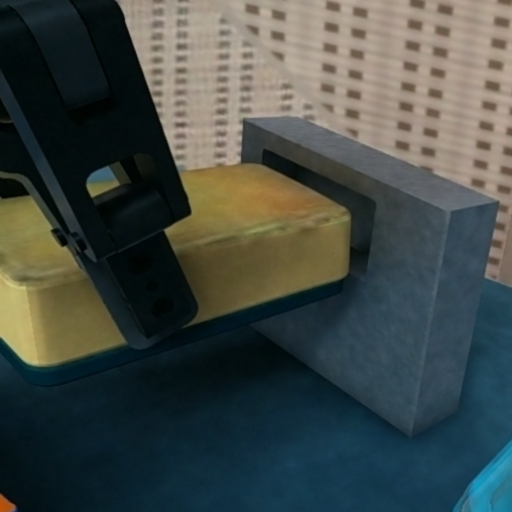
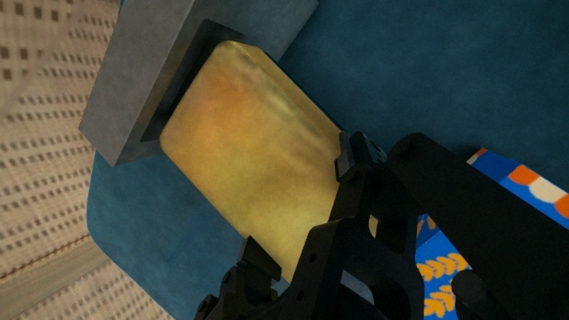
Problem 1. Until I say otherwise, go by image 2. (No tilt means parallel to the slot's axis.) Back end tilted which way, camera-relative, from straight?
Away from the camera.
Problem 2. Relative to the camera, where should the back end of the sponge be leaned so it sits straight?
Toward the camera
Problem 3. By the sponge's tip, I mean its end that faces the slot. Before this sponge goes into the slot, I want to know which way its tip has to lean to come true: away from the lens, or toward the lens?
Away from the lens
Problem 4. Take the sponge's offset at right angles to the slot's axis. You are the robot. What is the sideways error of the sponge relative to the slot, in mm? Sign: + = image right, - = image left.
+3.0 mm
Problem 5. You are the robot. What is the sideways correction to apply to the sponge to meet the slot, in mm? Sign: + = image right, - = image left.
-3.0 mm
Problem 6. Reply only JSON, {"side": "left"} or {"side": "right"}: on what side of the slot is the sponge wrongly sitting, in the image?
{"side": "right"}
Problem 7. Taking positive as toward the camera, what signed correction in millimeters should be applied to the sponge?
+1.9 mm
